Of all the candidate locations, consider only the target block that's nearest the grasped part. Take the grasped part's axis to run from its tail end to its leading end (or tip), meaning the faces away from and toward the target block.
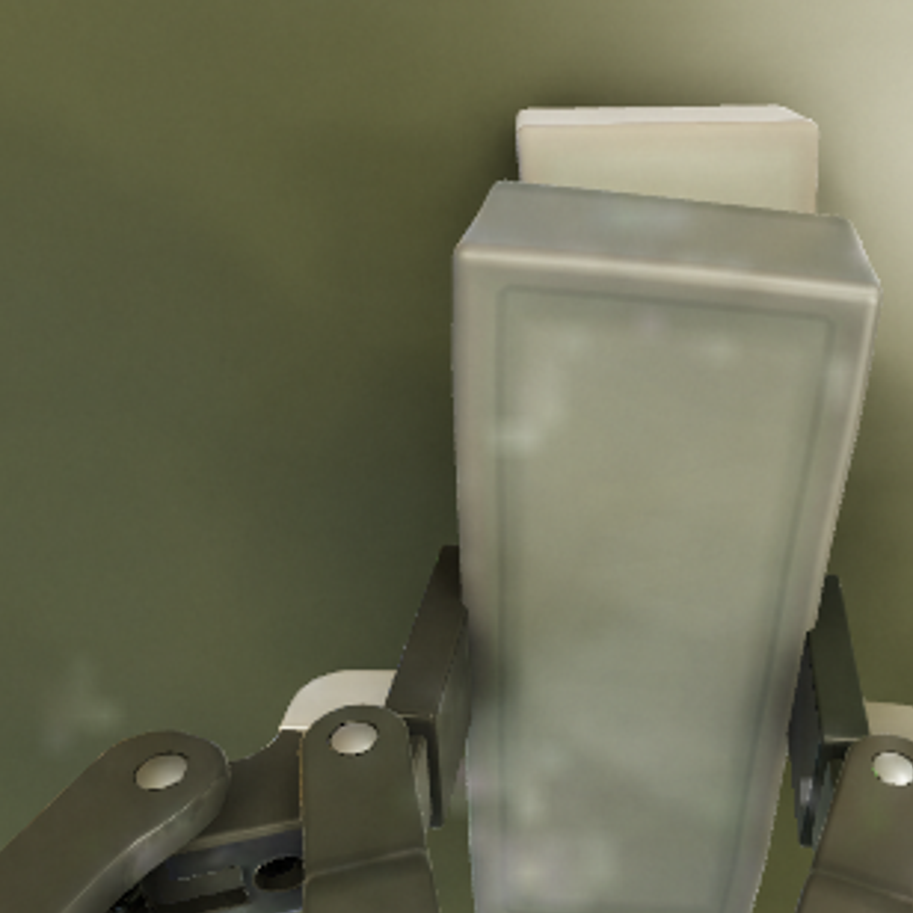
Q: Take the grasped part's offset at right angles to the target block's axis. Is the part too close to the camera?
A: No.

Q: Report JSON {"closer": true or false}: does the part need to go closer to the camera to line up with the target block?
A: {"closer": true}

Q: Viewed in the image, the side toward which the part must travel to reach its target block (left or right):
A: Right

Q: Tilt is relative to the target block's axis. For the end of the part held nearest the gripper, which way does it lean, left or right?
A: left

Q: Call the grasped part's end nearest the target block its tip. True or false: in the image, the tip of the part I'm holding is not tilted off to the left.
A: True

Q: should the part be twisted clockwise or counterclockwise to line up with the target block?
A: counterclockwise

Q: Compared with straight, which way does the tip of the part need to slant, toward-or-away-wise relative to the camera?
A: Away from the camera

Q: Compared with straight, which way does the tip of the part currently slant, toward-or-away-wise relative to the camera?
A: Toward the camera
